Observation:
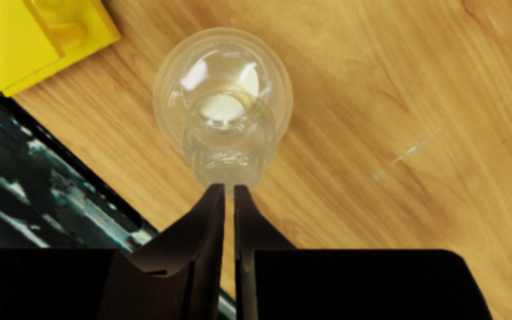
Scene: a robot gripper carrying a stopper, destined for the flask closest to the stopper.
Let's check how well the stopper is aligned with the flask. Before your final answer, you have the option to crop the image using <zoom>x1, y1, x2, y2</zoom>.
<zoom>160, 30, 300, 170</zoom>
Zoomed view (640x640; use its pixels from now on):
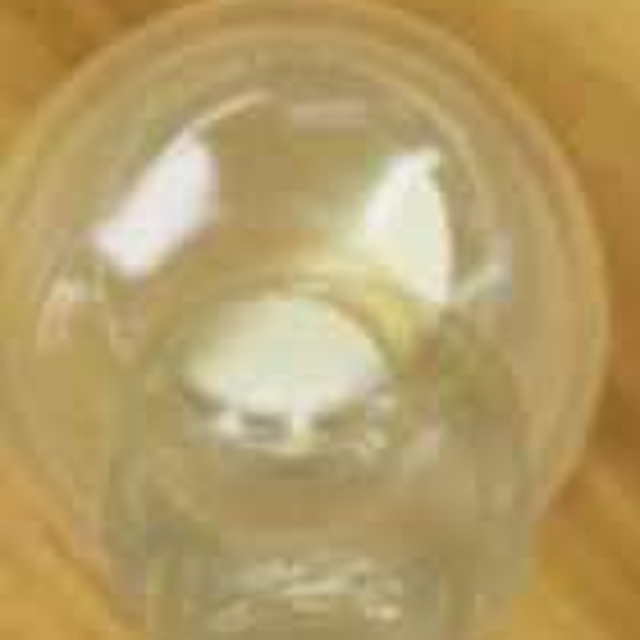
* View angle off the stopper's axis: 39°
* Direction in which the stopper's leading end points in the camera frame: [-0.02, -0.69, 0.72]
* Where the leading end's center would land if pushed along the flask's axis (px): (323, 394)
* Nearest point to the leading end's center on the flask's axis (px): (279, 461)

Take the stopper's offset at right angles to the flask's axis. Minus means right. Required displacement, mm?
4 mm

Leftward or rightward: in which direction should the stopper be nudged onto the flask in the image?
Leftward

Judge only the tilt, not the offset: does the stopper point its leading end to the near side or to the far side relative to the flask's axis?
Near side

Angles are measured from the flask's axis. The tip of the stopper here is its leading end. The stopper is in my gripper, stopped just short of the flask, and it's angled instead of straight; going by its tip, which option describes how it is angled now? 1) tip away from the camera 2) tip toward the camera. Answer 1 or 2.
2
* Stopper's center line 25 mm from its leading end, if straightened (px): (319, 540)
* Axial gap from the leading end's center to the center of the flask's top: 17 mm

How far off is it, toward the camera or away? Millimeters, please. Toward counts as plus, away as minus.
+2 mm
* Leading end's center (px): (322, 445)
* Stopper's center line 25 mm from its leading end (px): (313, 636)
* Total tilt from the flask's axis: 21°
